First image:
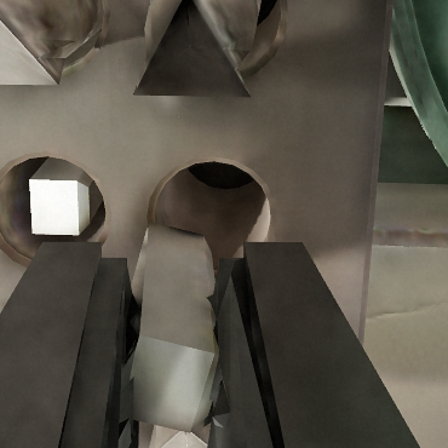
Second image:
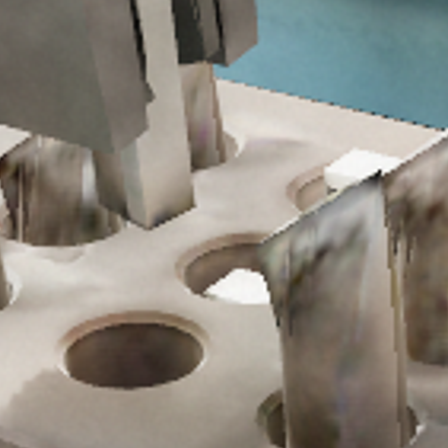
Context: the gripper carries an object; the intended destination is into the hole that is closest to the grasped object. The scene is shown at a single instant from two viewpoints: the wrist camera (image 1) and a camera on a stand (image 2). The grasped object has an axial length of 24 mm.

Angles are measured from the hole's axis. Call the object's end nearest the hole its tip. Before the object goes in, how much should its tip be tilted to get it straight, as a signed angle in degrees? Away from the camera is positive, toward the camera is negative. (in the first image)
-3°

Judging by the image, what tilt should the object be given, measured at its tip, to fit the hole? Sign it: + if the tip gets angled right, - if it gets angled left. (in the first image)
5°

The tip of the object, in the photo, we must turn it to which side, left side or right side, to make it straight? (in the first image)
right

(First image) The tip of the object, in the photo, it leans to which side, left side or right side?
left

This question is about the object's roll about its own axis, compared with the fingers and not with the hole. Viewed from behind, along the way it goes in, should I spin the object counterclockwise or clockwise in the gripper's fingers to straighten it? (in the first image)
counterclockwise

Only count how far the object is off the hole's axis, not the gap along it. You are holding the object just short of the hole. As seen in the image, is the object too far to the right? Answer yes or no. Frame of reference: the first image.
No

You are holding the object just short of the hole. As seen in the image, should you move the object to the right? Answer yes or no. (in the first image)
Yes
